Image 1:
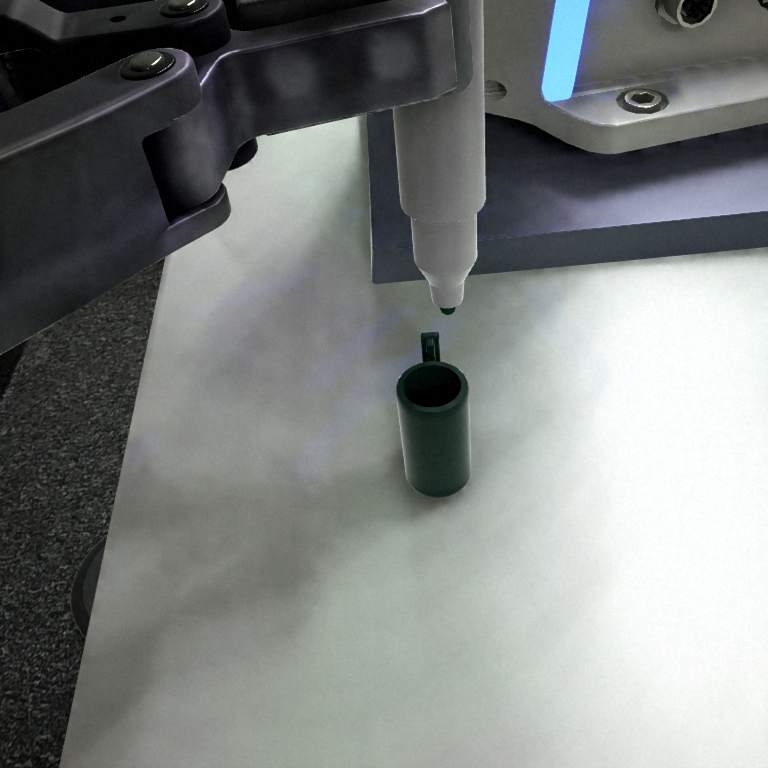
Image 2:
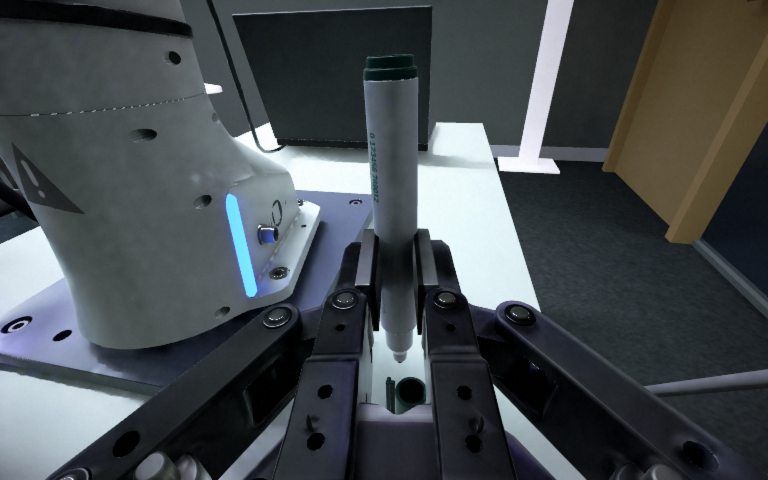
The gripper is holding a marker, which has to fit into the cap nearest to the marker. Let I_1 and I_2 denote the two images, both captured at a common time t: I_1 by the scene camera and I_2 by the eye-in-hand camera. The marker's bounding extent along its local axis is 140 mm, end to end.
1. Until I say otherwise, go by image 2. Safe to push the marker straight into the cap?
No. Move the marker 6 mm right and 6 mm towards the camera. Then guide it straight in.
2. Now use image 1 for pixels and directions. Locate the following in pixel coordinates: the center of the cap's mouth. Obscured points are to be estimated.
(432, 386)
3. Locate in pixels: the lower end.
(448, 312)
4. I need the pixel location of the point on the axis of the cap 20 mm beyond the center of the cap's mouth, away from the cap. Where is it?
(427, 322)
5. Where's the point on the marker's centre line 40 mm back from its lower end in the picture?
(441, 156)
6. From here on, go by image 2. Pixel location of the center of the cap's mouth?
(411, 391)
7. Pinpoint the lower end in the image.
(400, 361)
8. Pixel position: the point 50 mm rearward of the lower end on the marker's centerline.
(397, 288)
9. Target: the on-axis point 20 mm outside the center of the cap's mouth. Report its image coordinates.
(411, 367)
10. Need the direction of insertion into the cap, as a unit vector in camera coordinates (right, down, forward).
[0.03, 0.85, 0.53]
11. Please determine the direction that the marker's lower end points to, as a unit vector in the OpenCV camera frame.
[0.05, 0.85, 0.52]
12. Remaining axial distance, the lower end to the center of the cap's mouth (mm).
16 mm
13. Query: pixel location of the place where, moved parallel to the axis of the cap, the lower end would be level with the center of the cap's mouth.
(400, 380)
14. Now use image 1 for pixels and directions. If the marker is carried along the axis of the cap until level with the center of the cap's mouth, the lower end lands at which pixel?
(450, 364)
